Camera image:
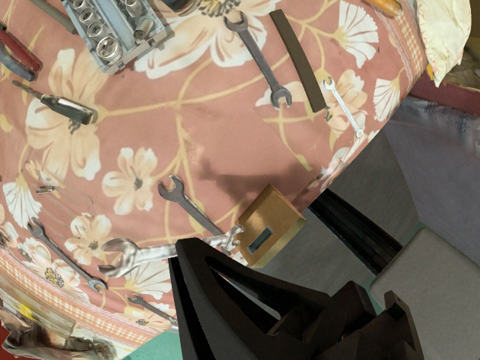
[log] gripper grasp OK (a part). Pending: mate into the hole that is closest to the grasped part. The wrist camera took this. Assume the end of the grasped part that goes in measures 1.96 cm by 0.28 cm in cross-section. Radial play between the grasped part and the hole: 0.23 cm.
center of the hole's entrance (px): [259, 240]
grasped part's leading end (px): [241, 236]
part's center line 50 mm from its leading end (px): [191, 246]
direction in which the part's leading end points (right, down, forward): [0.53, 0.10, 0.84]
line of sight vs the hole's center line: 31°
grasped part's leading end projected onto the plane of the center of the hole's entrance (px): [259, 240]
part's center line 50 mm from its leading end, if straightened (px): [189, 222]
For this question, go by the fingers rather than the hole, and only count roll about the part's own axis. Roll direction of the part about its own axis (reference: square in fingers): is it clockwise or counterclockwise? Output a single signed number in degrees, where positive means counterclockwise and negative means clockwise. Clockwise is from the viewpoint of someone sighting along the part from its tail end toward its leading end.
17
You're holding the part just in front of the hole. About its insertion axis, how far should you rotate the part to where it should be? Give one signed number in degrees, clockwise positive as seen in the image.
+17°
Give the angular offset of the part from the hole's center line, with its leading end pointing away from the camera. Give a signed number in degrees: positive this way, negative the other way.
6
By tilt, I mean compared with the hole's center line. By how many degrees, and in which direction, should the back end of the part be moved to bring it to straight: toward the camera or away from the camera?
6°, away from the camera
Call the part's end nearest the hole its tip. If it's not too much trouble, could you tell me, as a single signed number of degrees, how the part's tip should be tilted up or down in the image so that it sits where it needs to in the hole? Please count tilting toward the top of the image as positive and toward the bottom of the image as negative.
-14°
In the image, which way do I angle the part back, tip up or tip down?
Tip down
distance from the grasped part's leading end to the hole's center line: 0 mm
